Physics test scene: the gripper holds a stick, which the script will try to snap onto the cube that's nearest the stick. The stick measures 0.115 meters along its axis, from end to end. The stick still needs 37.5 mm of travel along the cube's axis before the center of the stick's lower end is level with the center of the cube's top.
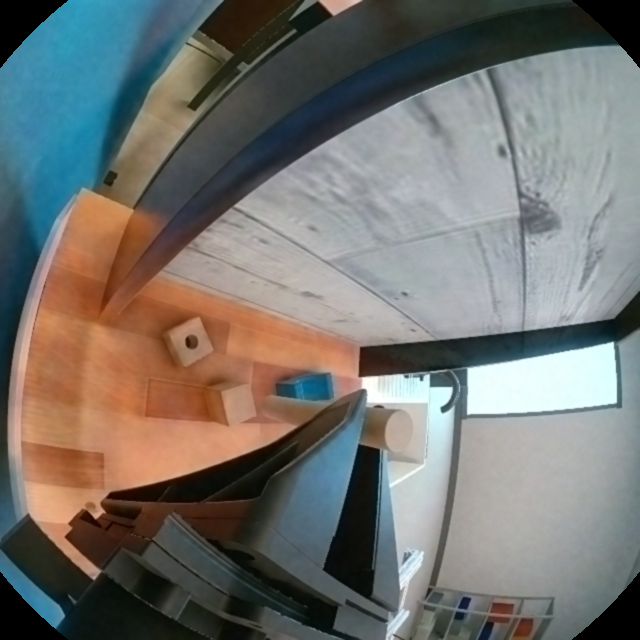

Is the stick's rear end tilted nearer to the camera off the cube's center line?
Yes
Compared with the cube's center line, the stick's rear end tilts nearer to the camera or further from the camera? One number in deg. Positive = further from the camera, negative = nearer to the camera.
-18
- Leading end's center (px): (271, 406)
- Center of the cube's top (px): (239, 404)
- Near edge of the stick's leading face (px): (260, 404)
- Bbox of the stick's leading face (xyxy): [260, 395, 281, 417]
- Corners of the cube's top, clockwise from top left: (220, 391), (250, 382), (256, 416), (229, 427)
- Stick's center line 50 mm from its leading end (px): (307, 413)
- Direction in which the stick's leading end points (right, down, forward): [-0.54, 0.20, 0.82]
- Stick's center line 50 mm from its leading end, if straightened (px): (329, 414)
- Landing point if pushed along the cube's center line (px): (240, 401)
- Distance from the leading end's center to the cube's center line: 2.6 mm
